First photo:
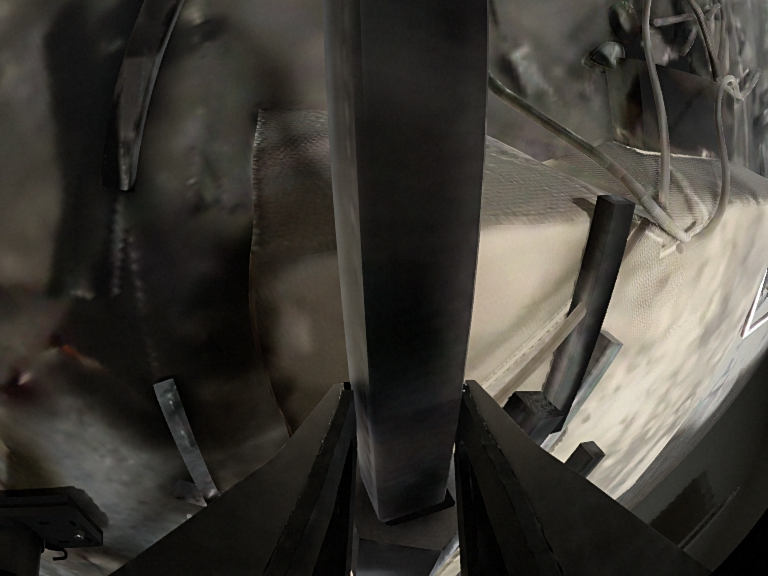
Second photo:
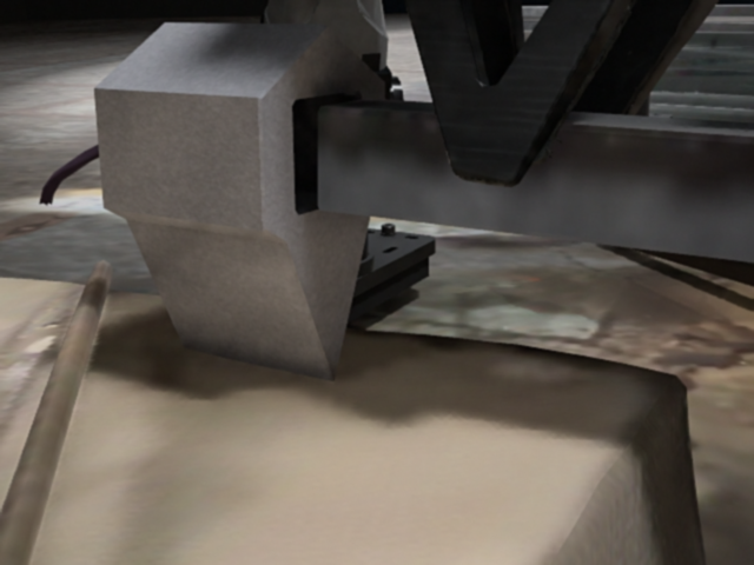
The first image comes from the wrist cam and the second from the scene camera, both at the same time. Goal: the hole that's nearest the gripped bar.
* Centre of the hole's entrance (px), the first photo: [409, 489]
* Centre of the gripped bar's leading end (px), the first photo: [401, 487]
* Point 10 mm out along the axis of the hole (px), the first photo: [413, 472]
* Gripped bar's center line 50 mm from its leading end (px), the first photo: [403, 371]
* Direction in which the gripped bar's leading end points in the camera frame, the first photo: [0.02, 0.86, 0.50]
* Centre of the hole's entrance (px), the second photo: [329, 151]
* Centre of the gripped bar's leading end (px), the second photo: [344, 152]
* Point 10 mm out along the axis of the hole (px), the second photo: [373, 154]
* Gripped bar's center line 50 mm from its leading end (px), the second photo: [597, 175]
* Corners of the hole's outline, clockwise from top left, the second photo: [291, 100], [361, 90], [363, 196], [295, 216]
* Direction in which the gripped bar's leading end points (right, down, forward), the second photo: [-0.89, -0.13, 0.43]
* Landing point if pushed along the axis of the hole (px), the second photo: [337, 152]
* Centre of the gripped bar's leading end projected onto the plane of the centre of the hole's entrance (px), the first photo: [401, 490]

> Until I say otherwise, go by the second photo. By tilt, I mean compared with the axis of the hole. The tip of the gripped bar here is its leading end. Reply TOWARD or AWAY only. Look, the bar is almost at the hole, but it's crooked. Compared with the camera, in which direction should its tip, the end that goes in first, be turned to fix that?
AWAY

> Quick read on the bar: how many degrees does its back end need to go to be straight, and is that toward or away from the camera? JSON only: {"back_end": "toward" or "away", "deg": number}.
{"back_end": "toward", "deg": 6}

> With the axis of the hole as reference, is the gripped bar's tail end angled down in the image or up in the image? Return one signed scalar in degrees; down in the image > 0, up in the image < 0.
0

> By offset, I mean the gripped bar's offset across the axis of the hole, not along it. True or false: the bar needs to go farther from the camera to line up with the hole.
False

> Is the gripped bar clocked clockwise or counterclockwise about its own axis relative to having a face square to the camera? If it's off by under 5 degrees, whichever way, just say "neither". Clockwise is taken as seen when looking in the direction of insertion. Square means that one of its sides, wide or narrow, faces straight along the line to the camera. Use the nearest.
Counterclockwise

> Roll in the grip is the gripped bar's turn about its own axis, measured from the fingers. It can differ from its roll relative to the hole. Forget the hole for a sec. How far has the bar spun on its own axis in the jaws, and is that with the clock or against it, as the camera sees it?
21 degrees against the clock

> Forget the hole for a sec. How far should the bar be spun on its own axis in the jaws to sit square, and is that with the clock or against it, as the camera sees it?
21 degrees with the clock

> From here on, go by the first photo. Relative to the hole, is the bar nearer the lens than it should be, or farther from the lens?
Nearer

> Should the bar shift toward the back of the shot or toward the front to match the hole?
Toward the back

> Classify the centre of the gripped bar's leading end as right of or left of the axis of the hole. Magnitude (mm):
Left, 2 mm

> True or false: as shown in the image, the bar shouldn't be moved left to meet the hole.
True
